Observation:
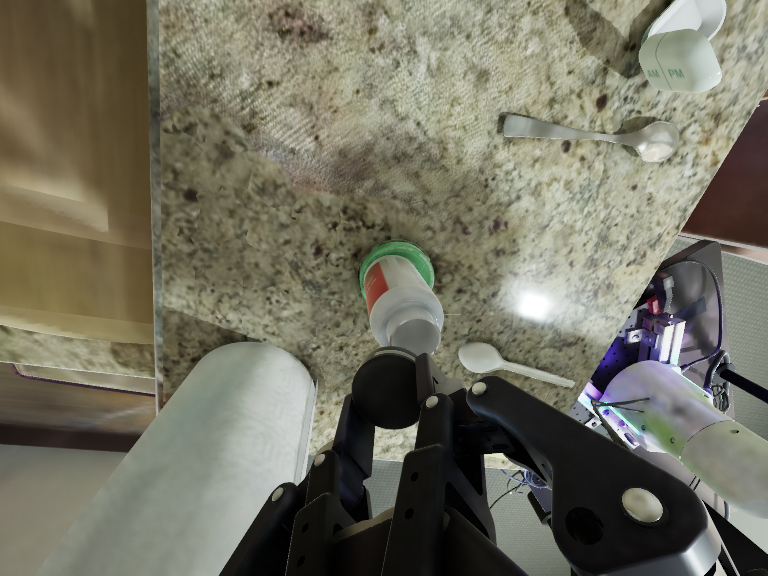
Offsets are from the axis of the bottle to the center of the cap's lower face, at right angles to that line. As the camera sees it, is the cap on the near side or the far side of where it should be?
the far side
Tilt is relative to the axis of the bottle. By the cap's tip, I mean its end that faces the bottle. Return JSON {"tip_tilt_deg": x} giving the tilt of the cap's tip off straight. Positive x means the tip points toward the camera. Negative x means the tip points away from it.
{"tip_tilt_deg": -16}
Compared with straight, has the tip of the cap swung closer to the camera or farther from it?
farther
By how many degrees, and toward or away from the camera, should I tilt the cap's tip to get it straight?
16 degrees, toward the camera.
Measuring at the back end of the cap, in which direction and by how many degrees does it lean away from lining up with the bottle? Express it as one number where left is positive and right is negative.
+10°
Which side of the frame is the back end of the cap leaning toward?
Left
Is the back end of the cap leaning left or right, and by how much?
Left, 10°
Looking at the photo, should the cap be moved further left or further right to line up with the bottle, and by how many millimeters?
Further right, 18.9 mm
